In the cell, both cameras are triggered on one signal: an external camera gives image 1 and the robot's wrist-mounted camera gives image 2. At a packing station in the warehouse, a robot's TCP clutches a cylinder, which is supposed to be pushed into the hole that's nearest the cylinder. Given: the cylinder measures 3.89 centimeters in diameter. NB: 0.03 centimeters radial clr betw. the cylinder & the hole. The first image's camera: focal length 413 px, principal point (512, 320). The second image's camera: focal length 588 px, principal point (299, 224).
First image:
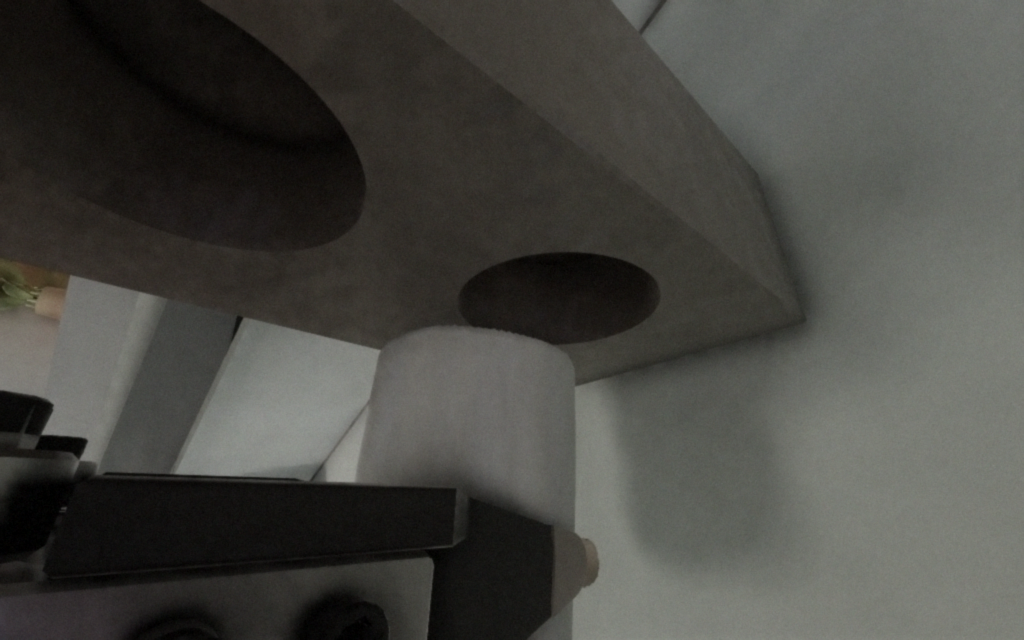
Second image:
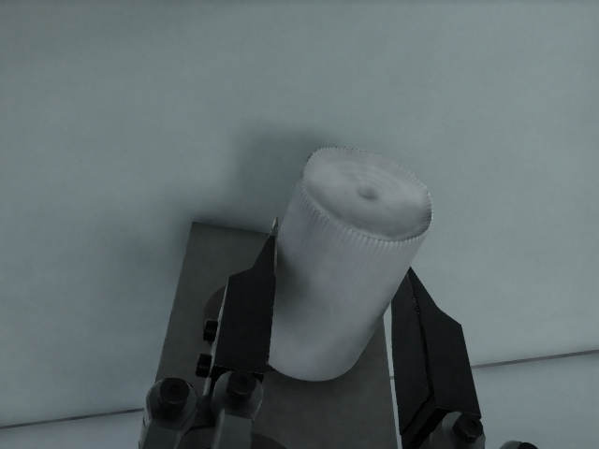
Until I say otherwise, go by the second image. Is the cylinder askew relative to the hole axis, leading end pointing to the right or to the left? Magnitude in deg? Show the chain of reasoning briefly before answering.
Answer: Leading end at (304, 332)
50 mm back along its center line: (353, 224)
If it were straight, that would be at (340, 220)
The difference has a component of 13.3 px to the right
At about 3.7 px/mm, that's 13.3 / 3.7 = 3.6 mm
Its tail end leans asin(3.6 / 50) = 4° that way, so its leading end points to the left
Answer: left, 4°
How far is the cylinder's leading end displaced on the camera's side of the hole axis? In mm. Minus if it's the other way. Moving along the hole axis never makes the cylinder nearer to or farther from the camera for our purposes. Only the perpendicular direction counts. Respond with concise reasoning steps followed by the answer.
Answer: The second image: leading end at (304, 332), hole at (258, 322)
The first image: leading end at (479, 356), hole at (557, 308)
Let g be the gap along the axis, d the offset away from the second image's camera, and s the offset to the right in the second image
s ≈ 15.6 mm
In the second image it looks 0.0 mm out along the axis: 0.63 g + 0.78 d - 0.05 s = 0.0
In the first image it looks 8.8 mm out along the axis: 0.9 g + 0.37 d + 0.24 s = 8.8
Solving: g = 7.8 mm, d = -5.3 mm
Answer: 5.3
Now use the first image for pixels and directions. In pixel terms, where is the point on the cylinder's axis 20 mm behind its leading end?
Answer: (470, 460)
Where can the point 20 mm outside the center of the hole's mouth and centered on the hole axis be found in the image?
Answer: (562, 409)
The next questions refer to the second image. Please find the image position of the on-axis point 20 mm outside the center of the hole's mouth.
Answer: (267, 283)
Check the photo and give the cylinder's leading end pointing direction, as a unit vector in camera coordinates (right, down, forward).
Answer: [-0.26, 0.71, 0.66]
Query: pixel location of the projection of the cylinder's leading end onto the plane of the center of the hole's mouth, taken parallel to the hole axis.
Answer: (299, 346)
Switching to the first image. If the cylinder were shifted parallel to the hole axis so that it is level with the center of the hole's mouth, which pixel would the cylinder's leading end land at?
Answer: (480, 320)
